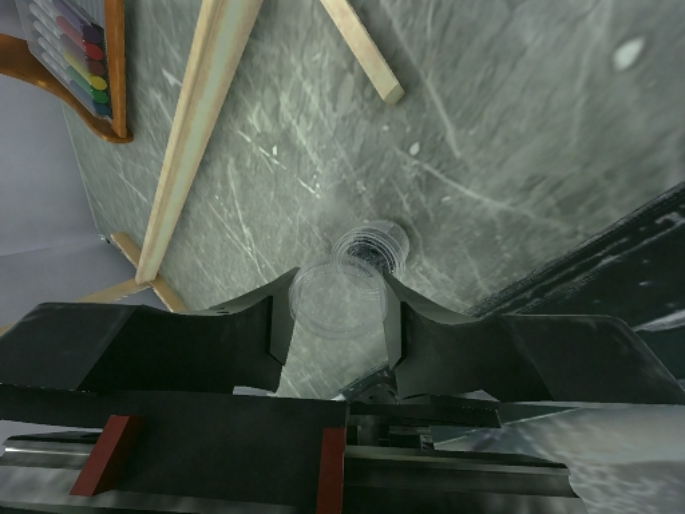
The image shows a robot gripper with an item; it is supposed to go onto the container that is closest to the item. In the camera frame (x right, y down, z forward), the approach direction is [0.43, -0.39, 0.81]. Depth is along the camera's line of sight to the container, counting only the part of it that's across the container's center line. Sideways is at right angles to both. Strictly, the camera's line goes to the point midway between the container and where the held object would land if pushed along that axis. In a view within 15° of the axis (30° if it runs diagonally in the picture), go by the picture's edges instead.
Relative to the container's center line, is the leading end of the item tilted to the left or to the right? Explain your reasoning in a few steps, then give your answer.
Leading end at (338, 294)
10 mm back along its center line: (337, 305)
If it were straight, that would be at (331, 303)
The difference has a component of 6.0 px to the right
At about 1.71 px/mm, that's 6.0 / 1.71 = 3.5 mm
Its back end leans asin(3.5 / 10) = 20° that way, so its leading end points to the left
Final answer: Left

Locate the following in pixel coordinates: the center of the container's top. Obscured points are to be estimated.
(363, 267)

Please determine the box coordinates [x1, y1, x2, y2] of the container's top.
[335, 238, 394, 294]

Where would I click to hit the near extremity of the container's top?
(381, 245)

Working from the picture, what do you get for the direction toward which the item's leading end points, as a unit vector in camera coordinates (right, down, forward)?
[0.05, -0.47, 0.88]

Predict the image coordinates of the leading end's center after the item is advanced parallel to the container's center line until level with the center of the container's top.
(361, 267)

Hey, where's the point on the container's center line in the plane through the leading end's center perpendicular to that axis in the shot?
(341, 295)
